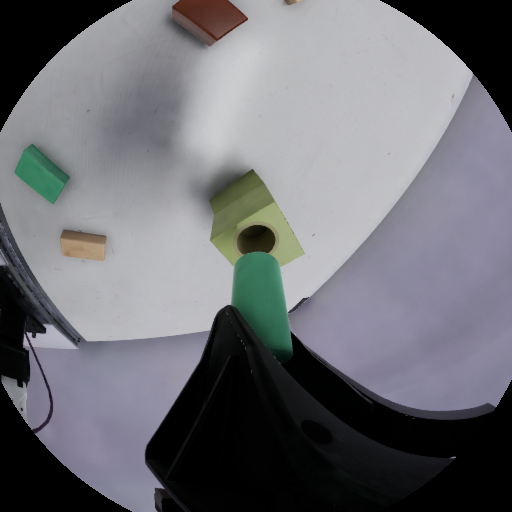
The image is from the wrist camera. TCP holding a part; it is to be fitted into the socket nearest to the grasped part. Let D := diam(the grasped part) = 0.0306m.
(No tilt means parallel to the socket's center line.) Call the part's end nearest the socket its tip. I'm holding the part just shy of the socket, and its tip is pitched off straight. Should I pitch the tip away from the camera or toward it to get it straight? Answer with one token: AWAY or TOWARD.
AWAY
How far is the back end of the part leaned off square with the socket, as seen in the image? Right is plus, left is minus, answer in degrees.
-5.8°
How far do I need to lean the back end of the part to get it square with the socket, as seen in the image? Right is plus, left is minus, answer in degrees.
5.8°
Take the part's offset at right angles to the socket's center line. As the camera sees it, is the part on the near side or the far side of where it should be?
the near side
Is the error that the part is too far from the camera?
No
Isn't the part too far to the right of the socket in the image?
No
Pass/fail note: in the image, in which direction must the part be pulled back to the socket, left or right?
Right
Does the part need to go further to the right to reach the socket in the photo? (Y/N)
Y
